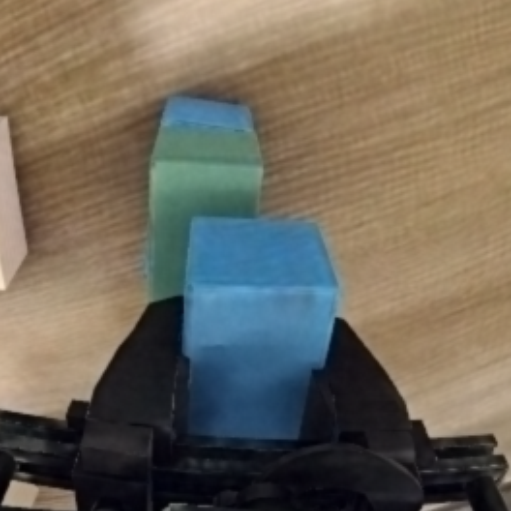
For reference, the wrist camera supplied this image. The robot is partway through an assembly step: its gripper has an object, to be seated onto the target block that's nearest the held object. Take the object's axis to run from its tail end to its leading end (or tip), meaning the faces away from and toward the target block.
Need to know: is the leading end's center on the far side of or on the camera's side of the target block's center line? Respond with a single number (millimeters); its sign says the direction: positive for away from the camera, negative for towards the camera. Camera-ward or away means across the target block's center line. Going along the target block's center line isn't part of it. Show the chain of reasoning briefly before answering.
Leading end at [244, 324], target block at [200, 264]
Gap along the axis ≈ 21.5 mm
Pushed straight on, it lands at [242, 279]
Its miss has a component of 14.4 px away from the camera
Scale that way ≈ 2.96 px/mm
Offset = 14.4 / 2.96 = 4.9 mm
So: 4.9
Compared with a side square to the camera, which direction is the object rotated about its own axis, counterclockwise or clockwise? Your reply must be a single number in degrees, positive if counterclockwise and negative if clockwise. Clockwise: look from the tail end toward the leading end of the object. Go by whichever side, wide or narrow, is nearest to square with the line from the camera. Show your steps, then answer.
Across its leading end, its midline runs from [186, 320] to [300, 327]
Square to the camera, that would run from [186, 325] to [301, 322]
So it's rolled about 6° clockwise
So: -6
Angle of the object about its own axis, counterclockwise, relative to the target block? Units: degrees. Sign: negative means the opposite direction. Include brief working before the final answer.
Across its leading end, its midline runs from [186, 320] to [300, 327]
Matched to the target block, that would run from [186, 320] to [300, 327]
So it's rolled about 0°
So: 0
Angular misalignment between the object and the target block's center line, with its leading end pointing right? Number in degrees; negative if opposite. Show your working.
Leading end at [244, 324]
20 mm back along its center line: [245, 377]
If it were straight, that would be at [245, 377]
The difference has a component of 0.4 px left
At about 4.42 px/mm, that's 0.4 / 4.42 = 0.1 mm
Its tail end leans asin(0.1 / 20) = 0° that way
So: 0
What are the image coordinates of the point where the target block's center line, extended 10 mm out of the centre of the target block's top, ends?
[198, 283]
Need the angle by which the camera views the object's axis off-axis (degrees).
37°
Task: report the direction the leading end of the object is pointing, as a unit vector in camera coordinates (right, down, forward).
[0.03, -0.36, 0.93]
